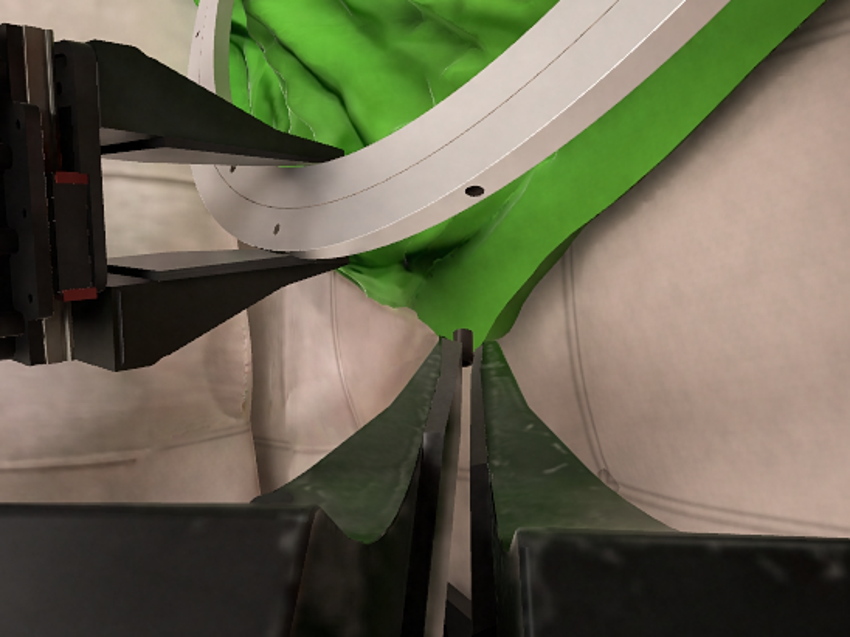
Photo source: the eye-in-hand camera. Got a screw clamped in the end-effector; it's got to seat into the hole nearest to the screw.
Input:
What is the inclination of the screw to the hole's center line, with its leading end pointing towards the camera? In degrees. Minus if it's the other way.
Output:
-4
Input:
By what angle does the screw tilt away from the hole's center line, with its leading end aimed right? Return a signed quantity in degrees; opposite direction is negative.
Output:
0
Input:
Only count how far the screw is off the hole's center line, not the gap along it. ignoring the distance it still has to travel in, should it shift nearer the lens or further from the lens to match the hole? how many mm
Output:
nearer the lens, 4.4 mm
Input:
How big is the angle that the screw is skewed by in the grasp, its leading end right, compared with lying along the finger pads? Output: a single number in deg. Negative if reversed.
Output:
-3
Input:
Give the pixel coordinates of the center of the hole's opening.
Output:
(474, 191)
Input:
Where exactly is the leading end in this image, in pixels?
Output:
(463, 332)
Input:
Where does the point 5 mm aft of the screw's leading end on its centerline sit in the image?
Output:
(463, 354)
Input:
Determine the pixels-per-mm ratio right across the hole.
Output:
4.4
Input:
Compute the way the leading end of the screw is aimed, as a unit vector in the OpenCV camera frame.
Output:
[-0.03, -0.87, 0.49]
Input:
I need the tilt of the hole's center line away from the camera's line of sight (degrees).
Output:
57°
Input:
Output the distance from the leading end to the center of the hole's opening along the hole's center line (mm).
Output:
32.8 mm
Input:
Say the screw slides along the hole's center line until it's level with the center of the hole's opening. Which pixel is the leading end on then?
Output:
(460, 202)
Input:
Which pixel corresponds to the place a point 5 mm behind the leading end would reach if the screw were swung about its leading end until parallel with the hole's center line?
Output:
(463, 355)
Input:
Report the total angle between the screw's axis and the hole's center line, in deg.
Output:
4°
